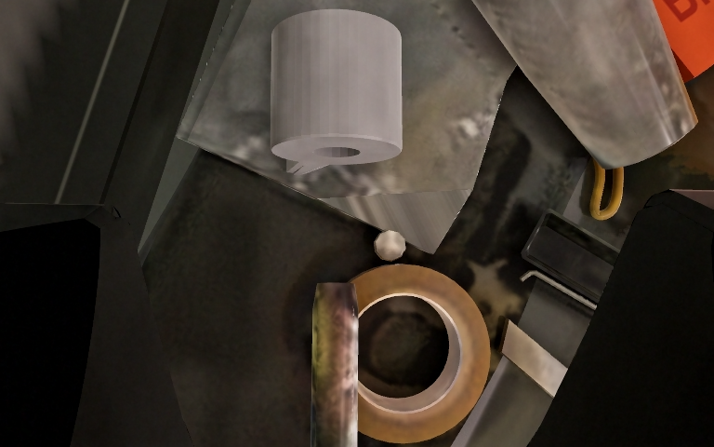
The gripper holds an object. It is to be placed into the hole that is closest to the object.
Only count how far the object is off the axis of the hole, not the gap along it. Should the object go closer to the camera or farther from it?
Farther
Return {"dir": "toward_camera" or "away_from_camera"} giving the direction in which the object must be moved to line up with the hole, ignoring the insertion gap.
{"dir": "away_from_camera"}
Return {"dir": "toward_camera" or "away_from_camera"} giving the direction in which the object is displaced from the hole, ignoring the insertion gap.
{"dir": "toward_camera"}
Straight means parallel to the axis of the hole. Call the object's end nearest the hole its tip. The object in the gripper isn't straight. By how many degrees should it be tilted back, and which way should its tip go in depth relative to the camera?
5.2°, tip toward the camera
